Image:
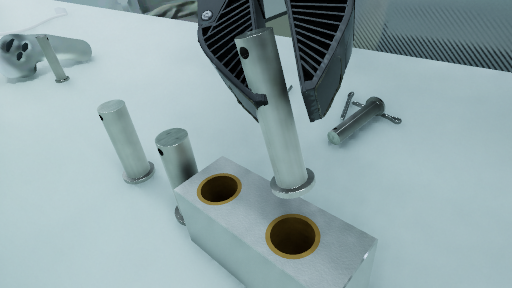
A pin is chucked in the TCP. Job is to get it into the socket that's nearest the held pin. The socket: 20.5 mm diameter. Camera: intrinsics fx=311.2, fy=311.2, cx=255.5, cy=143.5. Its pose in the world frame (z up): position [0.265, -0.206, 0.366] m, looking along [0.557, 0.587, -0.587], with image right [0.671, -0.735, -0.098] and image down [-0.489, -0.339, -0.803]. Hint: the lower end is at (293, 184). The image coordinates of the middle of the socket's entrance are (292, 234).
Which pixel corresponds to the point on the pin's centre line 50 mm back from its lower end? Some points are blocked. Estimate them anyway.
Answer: (263, 71)
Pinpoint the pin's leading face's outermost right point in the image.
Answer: (315, 180)
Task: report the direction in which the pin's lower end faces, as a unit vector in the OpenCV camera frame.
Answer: [0.26, 0.86, 0.44]
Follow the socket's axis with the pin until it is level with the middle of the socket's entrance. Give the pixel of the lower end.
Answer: (294, 221)
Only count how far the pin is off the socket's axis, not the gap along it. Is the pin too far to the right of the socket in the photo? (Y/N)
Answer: Y
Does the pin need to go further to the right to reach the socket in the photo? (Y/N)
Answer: N
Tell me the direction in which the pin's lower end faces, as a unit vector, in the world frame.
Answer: [0.00, -0.23, -0.97]
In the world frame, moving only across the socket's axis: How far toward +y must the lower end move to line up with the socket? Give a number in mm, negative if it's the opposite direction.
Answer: -3.6
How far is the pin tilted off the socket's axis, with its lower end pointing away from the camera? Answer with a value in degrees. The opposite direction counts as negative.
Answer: -8
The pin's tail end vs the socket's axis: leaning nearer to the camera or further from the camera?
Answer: further
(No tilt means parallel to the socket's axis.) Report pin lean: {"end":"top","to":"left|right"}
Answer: {"end":"top","to":"left"}
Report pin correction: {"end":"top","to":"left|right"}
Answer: {"end":"top","to":"right"}
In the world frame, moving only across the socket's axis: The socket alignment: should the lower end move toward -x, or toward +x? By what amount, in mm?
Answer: -x, 6.6 mm
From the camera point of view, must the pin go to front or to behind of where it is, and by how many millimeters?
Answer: To front, 7.4 mm
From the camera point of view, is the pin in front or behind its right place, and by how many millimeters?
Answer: Behind, 7.4 mm
